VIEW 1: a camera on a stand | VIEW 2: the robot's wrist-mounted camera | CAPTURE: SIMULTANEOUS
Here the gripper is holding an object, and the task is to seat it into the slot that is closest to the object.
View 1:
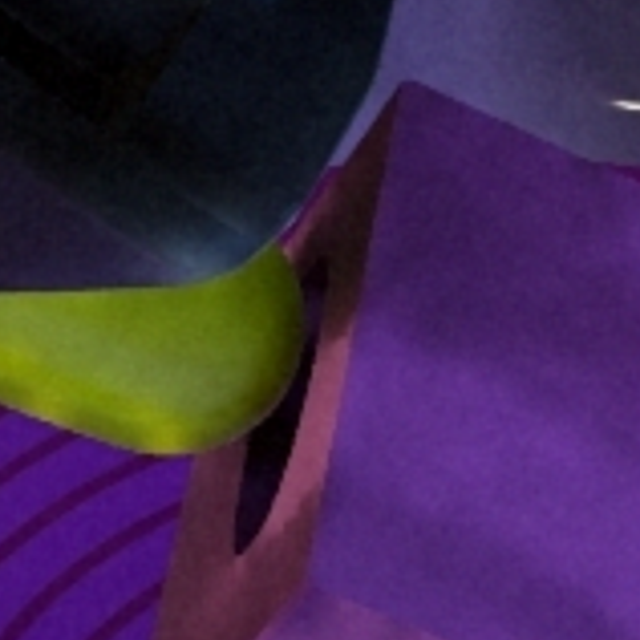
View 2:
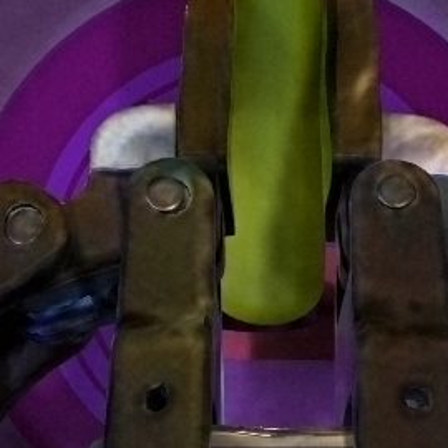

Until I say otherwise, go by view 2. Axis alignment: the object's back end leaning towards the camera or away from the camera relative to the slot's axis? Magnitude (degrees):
7 deg away

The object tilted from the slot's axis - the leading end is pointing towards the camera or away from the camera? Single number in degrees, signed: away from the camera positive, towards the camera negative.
-7

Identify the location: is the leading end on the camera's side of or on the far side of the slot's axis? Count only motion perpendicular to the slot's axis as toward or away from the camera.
camera's side

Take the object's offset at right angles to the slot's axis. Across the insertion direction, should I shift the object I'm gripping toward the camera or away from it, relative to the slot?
I should shift it away from the camera.
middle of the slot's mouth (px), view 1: (281, 401)
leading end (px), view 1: (299, 358)
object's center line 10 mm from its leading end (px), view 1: (164, 311)
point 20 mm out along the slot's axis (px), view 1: (18, 290)
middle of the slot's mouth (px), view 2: (255, 311)
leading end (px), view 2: (264, 321)
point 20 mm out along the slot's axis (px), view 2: (256, 240)
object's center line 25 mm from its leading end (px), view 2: (269, 220)
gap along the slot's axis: 0.2 mm
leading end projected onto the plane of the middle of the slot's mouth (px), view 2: (264, 321)
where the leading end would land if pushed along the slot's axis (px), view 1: (302, 359)
